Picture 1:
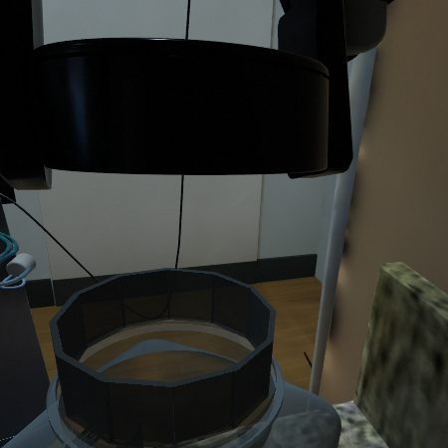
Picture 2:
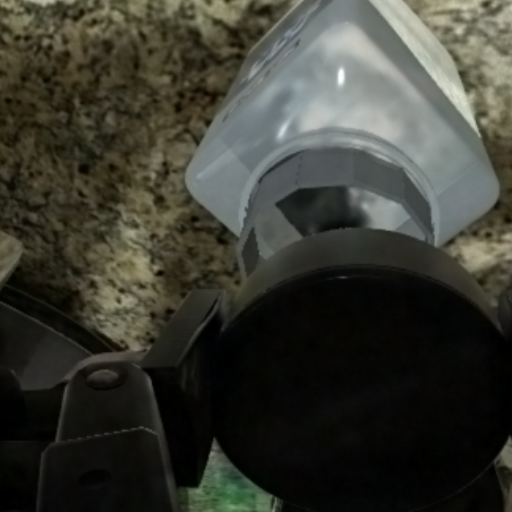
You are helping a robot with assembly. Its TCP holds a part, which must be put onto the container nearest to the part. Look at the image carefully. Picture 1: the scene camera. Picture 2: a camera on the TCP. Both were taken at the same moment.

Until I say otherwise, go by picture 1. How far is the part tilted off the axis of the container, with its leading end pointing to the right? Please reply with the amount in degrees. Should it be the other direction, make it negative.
2
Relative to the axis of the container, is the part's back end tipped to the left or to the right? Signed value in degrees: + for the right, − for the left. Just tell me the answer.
-2
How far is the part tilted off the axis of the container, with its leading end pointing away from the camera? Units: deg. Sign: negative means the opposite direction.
-12
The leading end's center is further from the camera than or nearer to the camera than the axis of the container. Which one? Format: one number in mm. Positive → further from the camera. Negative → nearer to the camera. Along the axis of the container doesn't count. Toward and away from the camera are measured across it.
4.8
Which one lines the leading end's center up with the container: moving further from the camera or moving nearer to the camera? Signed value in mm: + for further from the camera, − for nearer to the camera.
-4.8
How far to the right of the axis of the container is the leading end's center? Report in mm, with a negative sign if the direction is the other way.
5.6
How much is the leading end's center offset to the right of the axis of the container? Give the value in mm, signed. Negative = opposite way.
5.6
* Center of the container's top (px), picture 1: (170, 316)
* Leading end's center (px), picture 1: (193, 166)
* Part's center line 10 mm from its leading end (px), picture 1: (191, 115)
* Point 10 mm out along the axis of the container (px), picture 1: (168, 277)
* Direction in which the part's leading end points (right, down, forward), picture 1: [-0.02, 0.96, 0.29]
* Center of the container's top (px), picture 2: (336, 267)
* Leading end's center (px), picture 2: (362, 356)
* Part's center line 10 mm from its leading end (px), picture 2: (362, 386)
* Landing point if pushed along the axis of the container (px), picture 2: (363, 255)
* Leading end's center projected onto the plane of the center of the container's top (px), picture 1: (194, 304)
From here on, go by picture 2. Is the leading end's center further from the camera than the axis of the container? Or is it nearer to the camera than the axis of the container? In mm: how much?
3.7 mm nearer
